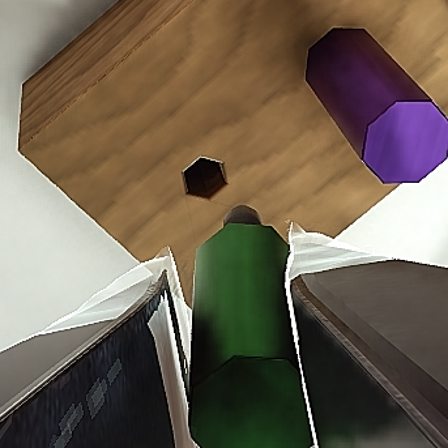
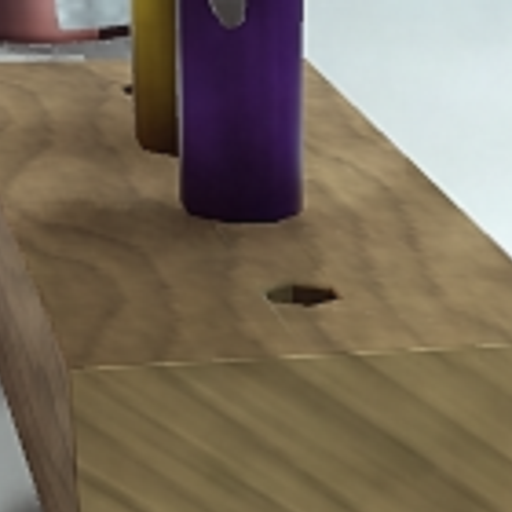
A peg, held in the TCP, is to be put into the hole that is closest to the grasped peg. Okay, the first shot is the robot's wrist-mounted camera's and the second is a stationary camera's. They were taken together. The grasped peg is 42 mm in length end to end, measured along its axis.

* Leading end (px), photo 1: (241, 210)
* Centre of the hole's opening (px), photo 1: (205, 179)
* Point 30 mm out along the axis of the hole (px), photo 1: (240, 298)
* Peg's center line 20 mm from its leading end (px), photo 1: (246, 288)
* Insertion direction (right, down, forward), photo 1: [-0.17, -0.33, 0.93]
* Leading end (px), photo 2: (233, 25)
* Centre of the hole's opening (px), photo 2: (301, 292)
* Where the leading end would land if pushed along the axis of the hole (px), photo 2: (239, 275)
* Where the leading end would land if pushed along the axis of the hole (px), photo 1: (215, 135)
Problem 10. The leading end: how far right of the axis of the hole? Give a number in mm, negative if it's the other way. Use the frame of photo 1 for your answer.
3.3
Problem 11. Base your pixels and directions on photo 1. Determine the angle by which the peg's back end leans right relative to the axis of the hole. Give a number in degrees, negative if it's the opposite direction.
-6
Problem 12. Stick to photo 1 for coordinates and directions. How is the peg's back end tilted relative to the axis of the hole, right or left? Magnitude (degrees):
6° left
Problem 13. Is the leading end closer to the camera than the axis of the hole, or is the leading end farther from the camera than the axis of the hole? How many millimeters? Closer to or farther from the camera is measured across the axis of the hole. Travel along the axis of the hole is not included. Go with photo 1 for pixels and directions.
6.2 mm closer
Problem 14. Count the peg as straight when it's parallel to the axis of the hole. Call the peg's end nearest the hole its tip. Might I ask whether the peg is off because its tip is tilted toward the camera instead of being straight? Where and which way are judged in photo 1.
No
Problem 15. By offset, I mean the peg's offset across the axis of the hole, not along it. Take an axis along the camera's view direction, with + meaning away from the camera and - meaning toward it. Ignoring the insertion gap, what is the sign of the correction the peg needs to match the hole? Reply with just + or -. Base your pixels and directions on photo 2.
-
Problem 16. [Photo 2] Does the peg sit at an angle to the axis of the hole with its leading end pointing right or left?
Right
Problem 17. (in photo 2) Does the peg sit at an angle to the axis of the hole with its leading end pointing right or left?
Right
